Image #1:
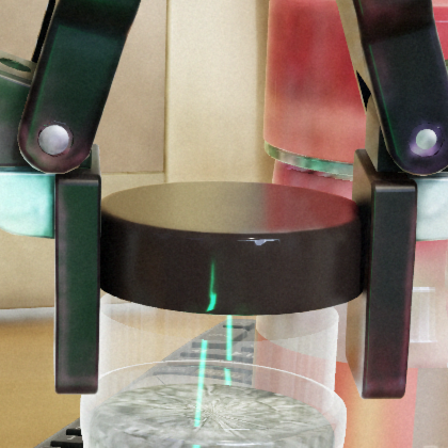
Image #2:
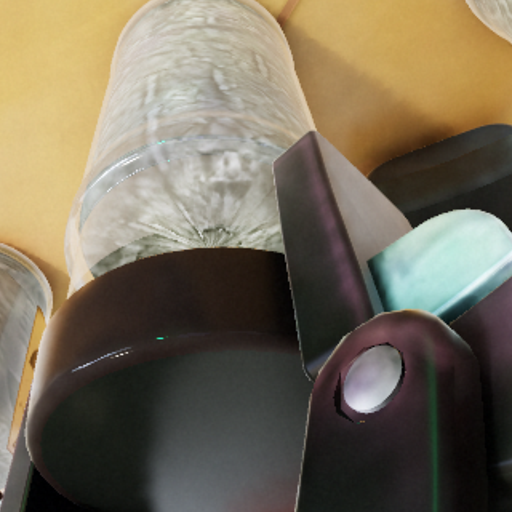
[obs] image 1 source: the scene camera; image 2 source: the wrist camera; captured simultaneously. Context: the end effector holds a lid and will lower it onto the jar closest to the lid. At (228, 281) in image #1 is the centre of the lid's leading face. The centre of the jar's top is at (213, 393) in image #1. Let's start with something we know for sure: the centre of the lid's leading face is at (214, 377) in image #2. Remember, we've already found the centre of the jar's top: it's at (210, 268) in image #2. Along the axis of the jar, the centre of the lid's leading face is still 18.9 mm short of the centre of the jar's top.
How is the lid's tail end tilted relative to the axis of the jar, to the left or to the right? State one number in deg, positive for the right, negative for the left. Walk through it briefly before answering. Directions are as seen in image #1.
Leading end at (228, 281)
10 mm back along its center line: (230, 222)
If it were straight, that would be at (231, 222)
The difference has a component of 1.2 px to the left
At about 6.1 px/mm, that's 1.2 / 6.1 = 0.2 mm
Its tail end leans asin(0.2 / 10) = 1° that way, so its leading end points to the right
=> -1
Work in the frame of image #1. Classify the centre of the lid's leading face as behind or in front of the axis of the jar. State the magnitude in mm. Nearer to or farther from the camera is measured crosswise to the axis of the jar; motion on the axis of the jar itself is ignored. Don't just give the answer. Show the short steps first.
Image #1: leading end at (228, 281), jar at (213, 393)
Image #2: leading end at (214, 377), jar at (210, 268)
Let g be the gap along the axis, d the offset away from image #1's camera, and s the offset to the right in image #1
s ≈ 1.6 mm
In image #1 it looks 18.5 mm out along the axis: 0.96 g + 0.29 d = 18.5
In image #2 it looks -0.4 mm across the axis (right is positive): 0.62 d - 0.79 s = -0.4
Solving: g = 18.8 mm, d = 1.4 mm
=> behind, 1.4 mm
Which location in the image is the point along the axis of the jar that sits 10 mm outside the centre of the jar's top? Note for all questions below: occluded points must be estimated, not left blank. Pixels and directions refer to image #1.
(216, 335)
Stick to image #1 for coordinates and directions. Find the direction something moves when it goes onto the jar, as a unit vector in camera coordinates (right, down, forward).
[-0.03, 0.98, 0.21]
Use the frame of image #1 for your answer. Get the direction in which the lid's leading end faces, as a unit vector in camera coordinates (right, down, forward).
[-0.01, 0.98, 0.21]
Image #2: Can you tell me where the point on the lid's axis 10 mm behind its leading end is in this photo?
(219, 442)
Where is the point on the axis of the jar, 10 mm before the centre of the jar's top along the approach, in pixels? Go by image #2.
(213, 317)
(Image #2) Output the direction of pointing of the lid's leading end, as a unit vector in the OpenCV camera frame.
[-0.09, -0.48, 0.87]
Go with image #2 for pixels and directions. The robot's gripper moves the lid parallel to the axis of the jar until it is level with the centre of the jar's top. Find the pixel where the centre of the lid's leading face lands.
(209, 278)
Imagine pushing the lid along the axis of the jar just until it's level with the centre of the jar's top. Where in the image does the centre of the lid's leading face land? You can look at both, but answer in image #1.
(223, 391)
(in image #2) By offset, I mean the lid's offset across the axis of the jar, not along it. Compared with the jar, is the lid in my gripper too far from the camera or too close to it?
It's too far from the camera.
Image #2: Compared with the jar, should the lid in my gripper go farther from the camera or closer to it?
It should go closer to the camera.
